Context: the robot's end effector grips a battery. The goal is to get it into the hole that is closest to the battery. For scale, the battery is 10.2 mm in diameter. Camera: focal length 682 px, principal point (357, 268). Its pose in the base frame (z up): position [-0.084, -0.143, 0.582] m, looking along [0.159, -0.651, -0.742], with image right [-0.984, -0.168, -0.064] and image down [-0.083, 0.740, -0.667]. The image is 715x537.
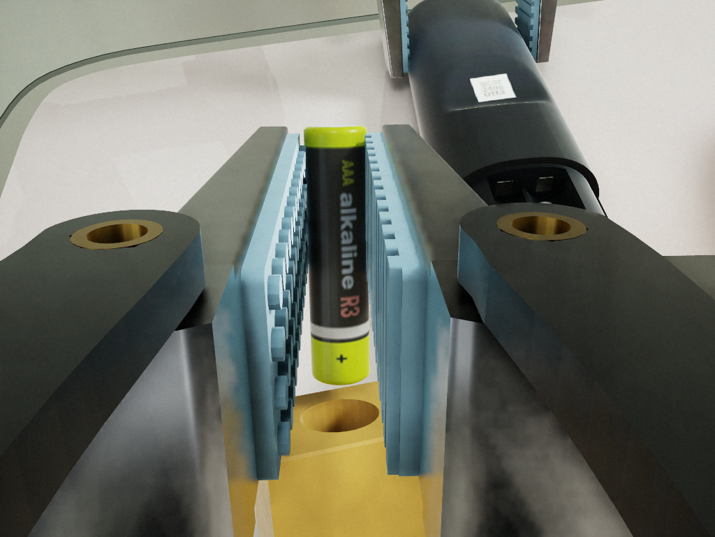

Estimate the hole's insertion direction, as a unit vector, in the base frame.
[-0.12, 0.58, -0.81]

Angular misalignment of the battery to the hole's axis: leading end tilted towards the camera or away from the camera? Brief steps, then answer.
If it were straight, the battery would be seen about 69° from end-on
It's seen about 67° from end-on
Its back end leans 69 - 67 = 2° towards the camera, so its leading end points away from the camera
Answer: Away

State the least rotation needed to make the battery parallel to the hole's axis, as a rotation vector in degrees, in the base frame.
[2, 3, 2]

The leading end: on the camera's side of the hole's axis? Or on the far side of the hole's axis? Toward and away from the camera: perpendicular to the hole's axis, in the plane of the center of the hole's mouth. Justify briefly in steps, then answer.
Leading end at (340, 380), hole at (339, 414)
Gap along the axis ≈ 3.1 mm
Pushed straight in, it lands at (342, 397)
Its miss has a component of 17.5 px away from the camera
Scale that way ≈ 2.29 px/mm
Offset = 17.5 / 2.29 = 7.6 mm
Answer: Far side

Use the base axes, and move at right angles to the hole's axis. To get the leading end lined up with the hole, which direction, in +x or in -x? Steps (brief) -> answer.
Move right ≈ -0.7 mm, along [-0.97, -0.26, -0.04]
Move away from the camera ≈ -7.6 mm, along [0.23, -0.77, -0.59]
x: -0.7 × -0.97 + -7.6 × 0.23 = -1.1 mm
Answer: -x

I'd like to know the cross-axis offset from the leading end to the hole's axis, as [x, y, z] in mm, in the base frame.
[-1.1, 6.1, 4.5]
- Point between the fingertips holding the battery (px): (336, 200)
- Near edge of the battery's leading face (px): (341, 392)
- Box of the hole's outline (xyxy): [300, 399, 379, 432]
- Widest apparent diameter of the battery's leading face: 57 px
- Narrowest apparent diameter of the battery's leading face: 23 px
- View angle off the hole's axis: 66 degrees
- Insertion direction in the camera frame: [0.07, 0.98, 0.20]
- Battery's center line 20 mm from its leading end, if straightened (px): (331, 270)
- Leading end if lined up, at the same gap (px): (338, 397)
